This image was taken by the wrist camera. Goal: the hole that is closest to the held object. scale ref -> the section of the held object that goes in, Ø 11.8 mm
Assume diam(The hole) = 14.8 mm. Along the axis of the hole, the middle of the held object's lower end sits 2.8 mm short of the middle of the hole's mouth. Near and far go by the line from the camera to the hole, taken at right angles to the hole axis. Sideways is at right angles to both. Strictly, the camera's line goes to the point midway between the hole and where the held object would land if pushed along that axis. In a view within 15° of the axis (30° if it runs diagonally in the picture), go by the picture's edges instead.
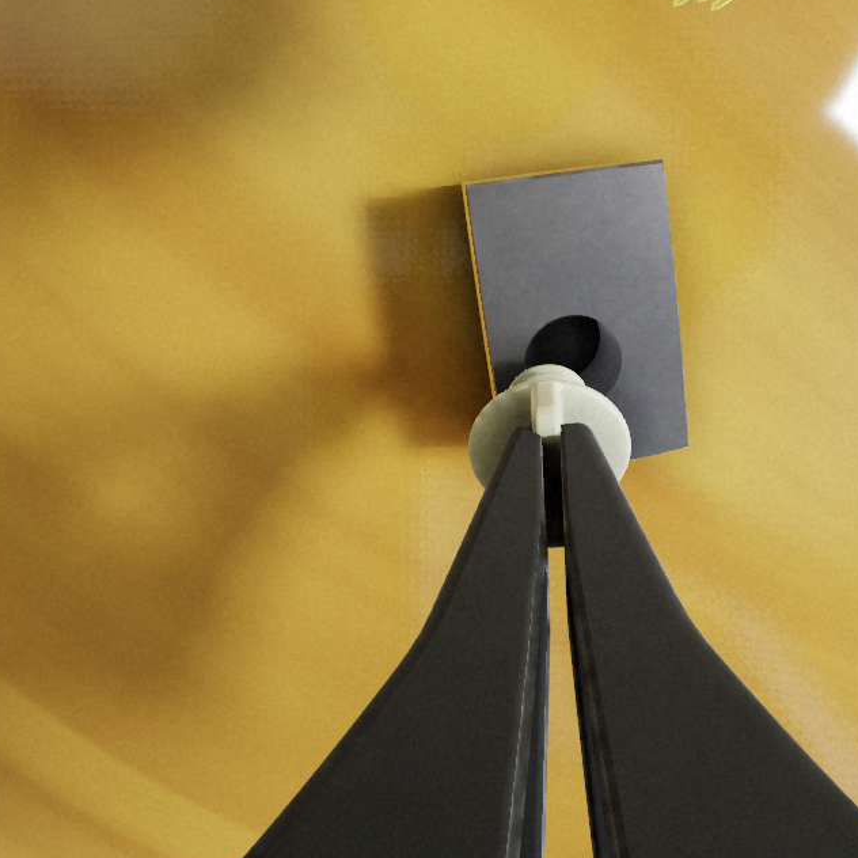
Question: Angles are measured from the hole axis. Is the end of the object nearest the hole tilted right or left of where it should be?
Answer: right
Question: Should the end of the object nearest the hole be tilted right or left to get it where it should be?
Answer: left
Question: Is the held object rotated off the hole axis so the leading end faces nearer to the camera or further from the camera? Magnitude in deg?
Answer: 4° nearer
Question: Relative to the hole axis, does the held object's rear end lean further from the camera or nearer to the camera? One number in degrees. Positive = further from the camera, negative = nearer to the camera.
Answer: 4
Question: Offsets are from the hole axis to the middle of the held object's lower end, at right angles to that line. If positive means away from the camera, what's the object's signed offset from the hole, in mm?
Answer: +1 mm
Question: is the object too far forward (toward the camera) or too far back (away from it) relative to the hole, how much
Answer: too far back, 1 mm
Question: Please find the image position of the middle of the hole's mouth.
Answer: [573, 363]
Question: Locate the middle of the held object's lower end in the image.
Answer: [548, 395]
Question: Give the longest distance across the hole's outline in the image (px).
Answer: 100
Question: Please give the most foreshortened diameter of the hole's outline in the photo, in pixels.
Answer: 92
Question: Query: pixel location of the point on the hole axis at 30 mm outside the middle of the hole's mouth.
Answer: [628, 443]
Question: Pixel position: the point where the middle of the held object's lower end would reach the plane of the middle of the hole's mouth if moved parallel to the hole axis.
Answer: [545, 389]
